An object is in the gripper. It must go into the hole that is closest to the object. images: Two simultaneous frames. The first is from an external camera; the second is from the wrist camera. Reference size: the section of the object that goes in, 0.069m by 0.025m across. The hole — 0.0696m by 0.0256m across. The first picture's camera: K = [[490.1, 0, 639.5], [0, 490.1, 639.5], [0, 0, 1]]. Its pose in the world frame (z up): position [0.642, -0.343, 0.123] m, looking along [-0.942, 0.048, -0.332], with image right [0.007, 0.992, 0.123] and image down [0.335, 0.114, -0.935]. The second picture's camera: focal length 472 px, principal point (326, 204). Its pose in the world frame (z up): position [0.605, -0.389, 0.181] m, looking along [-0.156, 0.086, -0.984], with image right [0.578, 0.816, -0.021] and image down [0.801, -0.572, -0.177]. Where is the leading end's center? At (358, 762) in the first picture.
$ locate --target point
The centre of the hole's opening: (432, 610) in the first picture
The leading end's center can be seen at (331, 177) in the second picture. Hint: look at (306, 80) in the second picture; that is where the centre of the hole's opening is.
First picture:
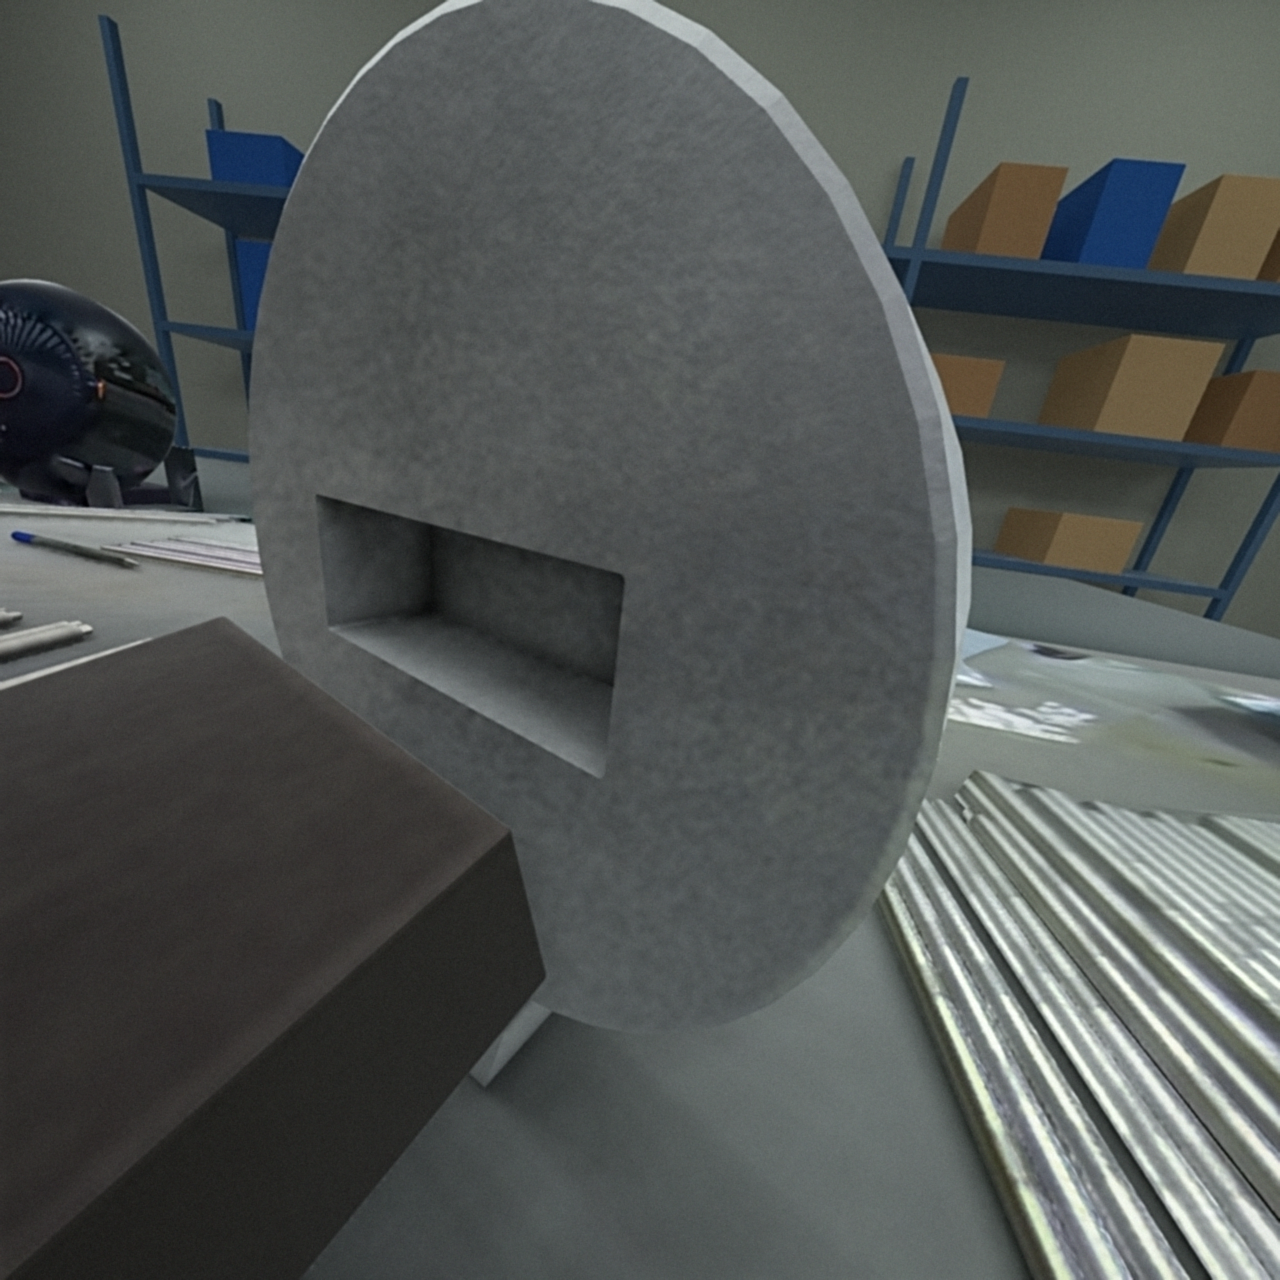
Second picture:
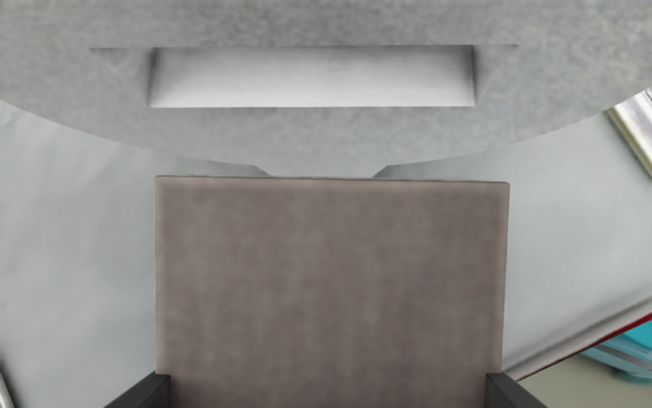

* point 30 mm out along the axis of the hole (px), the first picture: (163, 656)
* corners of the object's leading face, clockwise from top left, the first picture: (224, 613), (514, 827), (550, 976), (287, 733)
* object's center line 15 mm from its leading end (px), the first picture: (228, 841)
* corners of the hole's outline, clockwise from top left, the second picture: (86, 47), (520, 44), (475, 106), (149, 107)
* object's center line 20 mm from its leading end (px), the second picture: (329, 267)
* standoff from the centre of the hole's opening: 14 mm
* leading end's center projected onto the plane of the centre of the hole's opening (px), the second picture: (331, 115)
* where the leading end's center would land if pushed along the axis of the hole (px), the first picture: (451, 726)
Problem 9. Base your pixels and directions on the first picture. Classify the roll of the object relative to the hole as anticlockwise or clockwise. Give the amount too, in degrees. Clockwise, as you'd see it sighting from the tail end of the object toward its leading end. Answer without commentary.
1° clockwise
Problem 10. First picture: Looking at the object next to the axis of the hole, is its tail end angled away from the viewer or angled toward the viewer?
away
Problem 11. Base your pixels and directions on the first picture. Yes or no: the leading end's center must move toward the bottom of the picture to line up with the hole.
no
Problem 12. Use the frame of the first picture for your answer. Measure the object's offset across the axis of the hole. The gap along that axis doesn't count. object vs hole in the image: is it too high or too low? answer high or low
low
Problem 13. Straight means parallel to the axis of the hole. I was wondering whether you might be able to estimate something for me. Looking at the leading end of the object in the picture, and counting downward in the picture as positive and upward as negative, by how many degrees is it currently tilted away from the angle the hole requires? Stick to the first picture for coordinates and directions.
-12°
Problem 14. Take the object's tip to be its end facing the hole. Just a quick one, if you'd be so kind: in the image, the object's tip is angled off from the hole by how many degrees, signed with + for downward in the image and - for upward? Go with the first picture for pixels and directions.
-12°
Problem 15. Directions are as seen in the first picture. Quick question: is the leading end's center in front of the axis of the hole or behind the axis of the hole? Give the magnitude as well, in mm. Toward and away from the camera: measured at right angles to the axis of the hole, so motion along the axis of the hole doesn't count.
4 mm behind
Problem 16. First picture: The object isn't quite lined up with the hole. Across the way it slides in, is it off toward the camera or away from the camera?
away
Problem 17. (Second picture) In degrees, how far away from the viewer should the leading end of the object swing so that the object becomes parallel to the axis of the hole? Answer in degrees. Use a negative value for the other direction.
14
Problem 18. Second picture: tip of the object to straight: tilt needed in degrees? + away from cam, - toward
+14°
